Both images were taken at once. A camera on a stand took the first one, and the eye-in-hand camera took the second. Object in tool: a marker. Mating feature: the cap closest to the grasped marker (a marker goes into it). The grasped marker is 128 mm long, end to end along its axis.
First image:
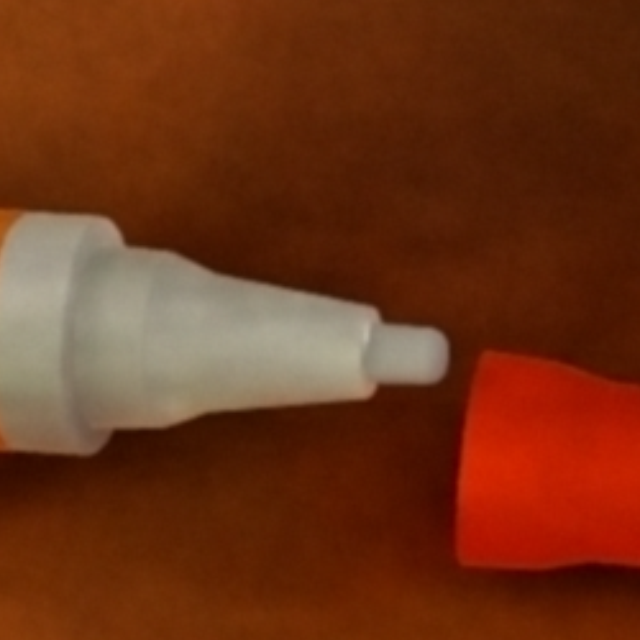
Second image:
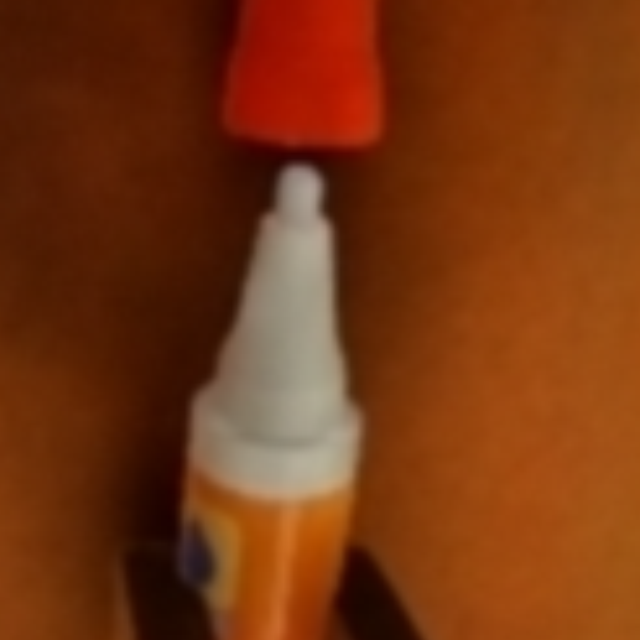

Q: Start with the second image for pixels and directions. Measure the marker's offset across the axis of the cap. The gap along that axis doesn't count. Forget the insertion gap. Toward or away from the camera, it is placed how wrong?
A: Too much toward the camera
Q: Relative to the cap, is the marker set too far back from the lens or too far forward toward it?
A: Too far forward toward the lens, 9.6 mm.
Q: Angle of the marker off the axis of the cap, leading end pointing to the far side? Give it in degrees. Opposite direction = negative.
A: -5
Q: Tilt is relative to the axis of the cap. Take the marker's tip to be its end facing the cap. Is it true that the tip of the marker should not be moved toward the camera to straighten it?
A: Yes
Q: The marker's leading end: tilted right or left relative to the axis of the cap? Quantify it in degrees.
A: 1 degree right
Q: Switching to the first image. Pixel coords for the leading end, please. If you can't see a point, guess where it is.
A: (446, 357)
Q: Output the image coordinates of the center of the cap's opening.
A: (473, 457)
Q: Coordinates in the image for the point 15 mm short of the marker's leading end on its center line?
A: (226, 343)
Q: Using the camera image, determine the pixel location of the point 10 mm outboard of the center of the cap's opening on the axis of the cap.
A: (328, 442)
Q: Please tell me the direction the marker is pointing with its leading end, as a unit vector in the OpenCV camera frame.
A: [0.99, 0.06, -0.13]
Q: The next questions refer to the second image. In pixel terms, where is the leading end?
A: (300, 169)
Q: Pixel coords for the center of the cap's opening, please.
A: (301, 128)
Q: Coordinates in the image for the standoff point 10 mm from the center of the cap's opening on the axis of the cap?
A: (295, 230)
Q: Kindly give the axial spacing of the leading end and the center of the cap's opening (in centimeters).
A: 0.17
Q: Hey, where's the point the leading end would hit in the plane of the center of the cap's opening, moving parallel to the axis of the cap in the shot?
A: (302, 150)
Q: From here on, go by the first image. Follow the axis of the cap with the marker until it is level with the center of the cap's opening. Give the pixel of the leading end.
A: (472, 360)
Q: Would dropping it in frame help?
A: Yes
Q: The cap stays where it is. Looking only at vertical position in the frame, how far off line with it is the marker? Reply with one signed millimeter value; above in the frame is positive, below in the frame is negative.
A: +6.5 mm
